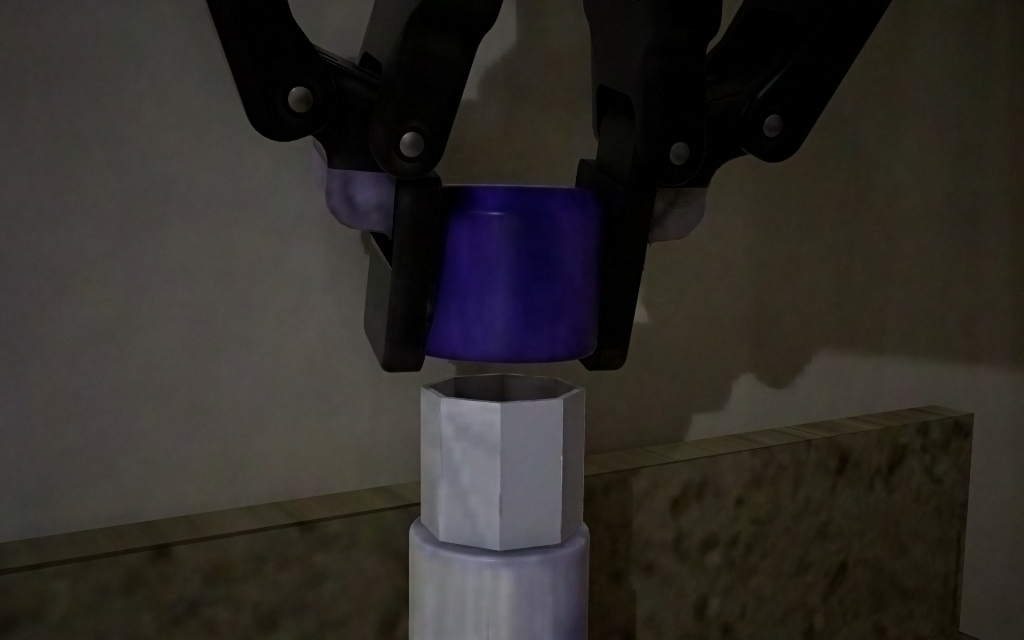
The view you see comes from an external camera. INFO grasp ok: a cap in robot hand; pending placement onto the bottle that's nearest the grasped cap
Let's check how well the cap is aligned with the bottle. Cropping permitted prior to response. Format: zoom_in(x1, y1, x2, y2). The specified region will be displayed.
zoom_in(280, 120, 590, 430)
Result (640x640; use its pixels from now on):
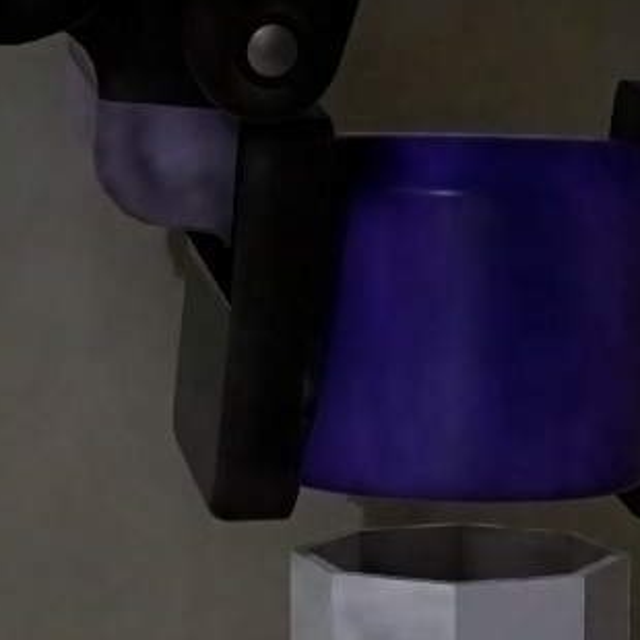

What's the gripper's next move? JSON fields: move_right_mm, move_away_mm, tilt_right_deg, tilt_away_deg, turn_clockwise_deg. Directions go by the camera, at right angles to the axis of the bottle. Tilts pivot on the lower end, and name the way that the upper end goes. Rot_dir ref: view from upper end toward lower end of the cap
{"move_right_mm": 0.2, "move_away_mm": 0.3, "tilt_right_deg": -1, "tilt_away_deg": -1, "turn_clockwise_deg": 0}

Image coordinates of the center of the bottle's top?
[458, 551]

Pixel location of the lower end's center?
[457, 477]

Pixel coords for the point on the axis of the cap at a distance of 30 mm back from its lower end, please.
[463, 151]

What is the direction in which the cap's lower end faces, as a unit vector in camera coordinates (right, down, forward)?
[-0.02, 0.99, 0.11]

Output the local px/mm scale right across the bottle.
10.8

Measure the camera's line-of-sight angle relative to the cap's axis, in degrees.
82°

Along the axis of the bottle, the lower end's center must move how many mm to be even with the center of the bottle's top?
7 mm

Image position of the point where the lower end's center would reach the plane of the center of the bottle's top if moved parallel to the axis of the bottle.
[456, 552]
